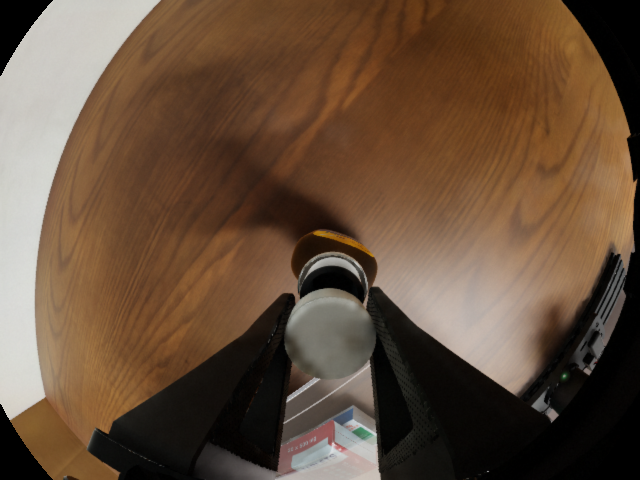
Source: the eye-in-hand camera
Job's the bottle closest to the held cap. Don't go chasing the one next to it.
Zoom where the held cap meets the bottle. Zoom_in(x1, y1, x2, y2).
zoom_in(240, 250, 430, 440)
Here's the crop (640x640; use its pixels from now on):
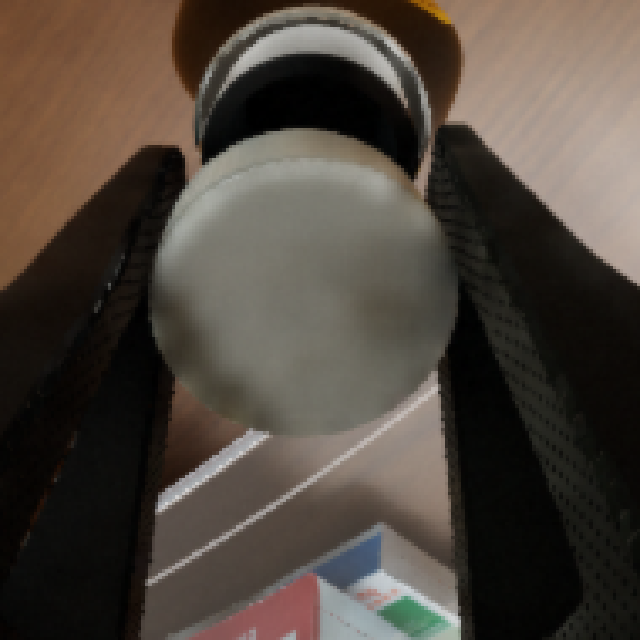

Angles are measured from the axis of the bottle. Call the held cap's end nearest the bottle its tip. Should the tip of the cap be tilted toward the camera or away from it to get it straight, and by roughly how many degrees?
Toward the camera, 8°

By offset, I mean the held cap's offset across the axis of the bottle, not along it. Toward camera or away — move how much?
10.6 mm toward the camera.

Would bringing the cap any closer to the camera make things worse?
No

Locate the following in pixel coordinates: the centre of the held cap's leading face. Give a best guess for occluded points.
[300, 263]

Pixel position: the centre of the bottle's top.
[308, 160]

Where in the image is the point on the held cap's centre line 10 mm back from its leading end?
[303, 294]

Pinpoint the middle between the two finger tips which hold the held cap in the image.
[305, 175]

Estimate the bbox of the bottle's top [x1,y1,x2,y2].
[199, 53, 418, 258]

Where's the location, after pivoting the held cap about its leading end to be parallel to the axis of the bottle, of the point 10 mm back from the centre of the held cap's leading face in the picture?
[296, 306]

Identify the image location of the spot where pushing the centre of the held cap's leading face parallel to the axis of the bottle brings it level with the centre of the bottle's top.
[302, 245]
